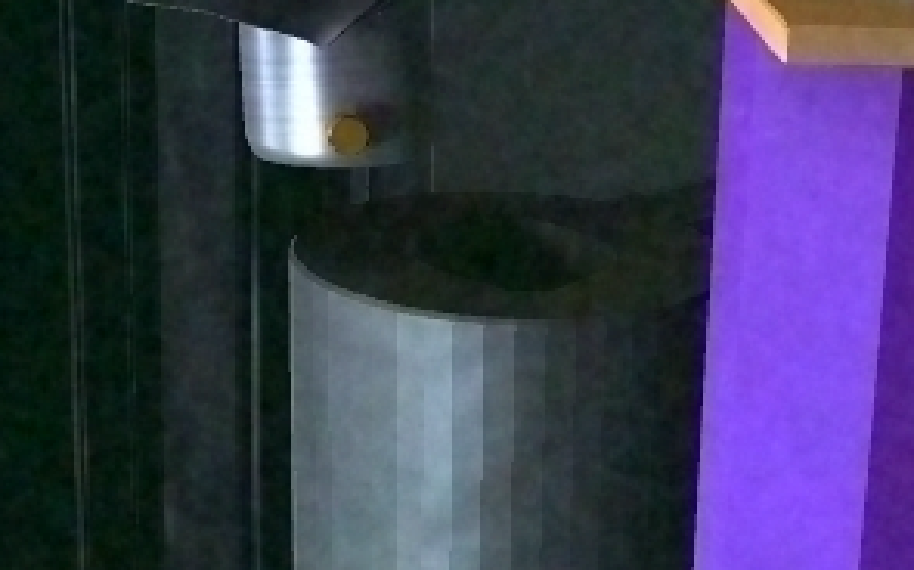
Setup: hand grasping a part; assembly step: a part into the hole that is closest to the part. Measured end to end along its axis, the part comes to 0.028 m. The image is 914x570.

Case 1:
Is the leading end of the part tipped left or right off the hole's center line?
Right
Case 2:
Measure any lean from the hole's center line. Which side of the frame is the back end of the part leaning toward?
Left
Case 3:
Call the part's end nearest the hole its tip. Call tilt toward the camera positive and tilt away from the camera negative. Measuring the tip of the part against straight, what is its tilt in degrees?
+4°
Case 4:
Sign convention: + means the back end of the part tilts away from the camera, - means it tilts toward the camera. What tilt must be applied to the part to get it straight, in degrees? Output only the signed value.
-4
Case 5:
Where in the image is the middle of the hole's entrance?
(513, 250)
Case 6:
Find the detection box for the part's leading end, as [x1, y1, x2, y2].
[248, 134, 433, 169]
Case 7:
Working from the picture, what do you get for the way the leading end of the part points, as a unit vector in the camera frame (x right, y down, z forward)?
[-0.03, 0.93, 0.36]
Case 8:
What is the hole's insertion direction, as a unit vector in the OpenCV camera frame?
[-0.08, 0.91, 0.41]
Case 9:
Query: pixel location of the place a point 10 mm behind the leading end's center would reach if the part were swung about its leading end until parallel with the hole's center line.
(341, 57)
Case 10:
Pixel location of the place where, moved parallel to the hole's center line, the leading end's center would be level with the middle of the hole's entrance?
(342, 235)
